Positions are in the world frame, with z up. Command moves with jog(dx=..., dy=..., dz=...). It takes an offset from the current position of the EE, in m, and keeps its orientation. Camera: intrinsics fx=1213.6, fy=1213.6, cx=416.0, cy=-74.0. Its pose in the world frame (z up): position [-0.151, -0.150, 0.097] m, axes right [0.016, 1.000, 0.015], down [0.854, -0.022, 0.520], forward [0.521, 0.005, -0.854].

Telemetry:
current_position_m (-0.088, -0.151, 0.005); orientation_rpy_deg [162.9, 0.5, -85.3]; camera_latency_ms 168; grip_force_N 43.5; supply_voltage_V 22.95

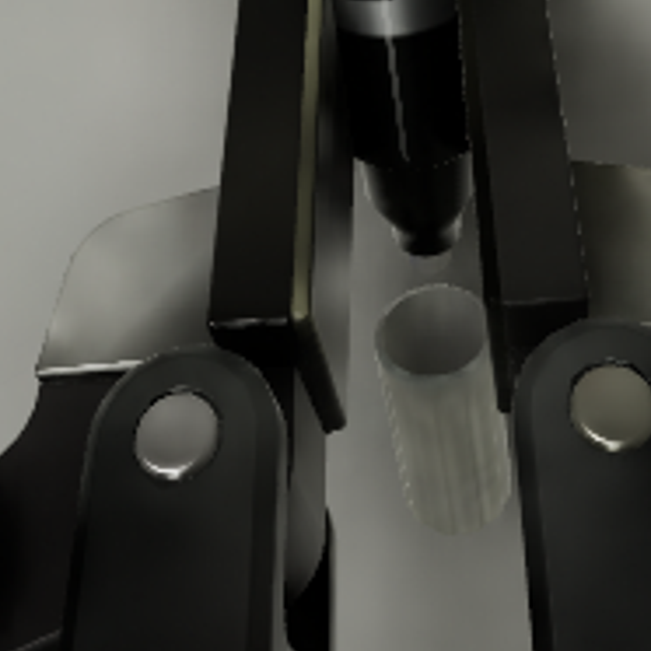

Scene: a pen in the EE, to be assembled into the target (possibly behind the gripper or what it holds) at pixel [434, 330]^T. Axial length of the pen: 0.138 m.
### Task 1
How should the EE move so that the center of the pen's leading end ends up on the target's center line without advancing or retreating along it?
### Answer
jog(dx=0.000, dy=-0.001, dz=0.000)
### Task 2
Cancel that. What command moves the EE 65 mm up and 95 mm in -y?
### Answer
jog(dx=0.000, dy=-0.095, dz=0.065)
